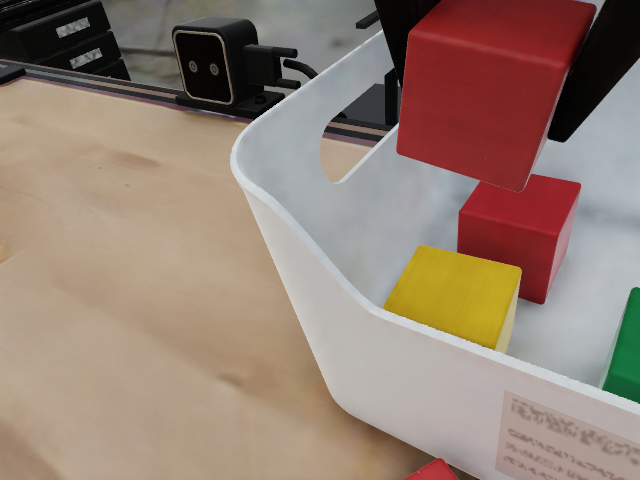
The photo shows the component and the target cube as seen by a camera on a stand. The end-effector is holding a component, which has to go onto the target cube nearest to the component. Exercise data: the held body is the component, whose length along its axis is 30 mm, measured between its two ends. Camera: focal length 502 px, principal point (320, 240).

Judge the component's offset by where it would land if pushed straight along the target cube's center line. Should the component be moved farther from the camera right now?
No
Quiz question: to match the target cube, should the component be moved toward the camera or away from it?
Toward it
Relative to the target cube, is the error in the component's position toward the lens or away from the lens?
Away from the lens
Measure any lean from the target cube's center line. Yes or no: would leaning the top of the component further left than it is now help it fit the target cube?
yes
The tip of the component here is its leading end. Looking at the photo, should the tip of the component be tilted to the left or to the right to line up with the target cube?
To the right.
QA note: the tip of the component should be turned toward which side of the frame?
Right
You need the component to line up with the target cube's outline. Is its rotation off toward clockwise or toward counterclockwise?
It's off toward clockwise.
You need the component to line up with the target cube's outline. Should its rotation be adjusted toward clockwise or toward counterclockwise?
It should be adjusted toward counterclockwise.
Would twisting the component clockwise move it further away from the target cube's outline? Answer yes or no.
Yes
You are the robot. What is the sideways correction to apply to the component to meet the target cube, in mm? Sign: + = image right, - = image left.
-3.8 mm
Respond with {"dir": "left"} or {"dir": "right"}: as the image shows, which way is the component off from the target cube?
{"dir": "right"}
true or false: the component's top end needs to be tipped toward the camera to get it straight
false
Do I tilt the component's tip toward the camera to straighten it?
Yes.
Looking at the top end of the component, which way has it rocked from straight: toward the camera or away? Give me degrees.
Toward the camera, 6°
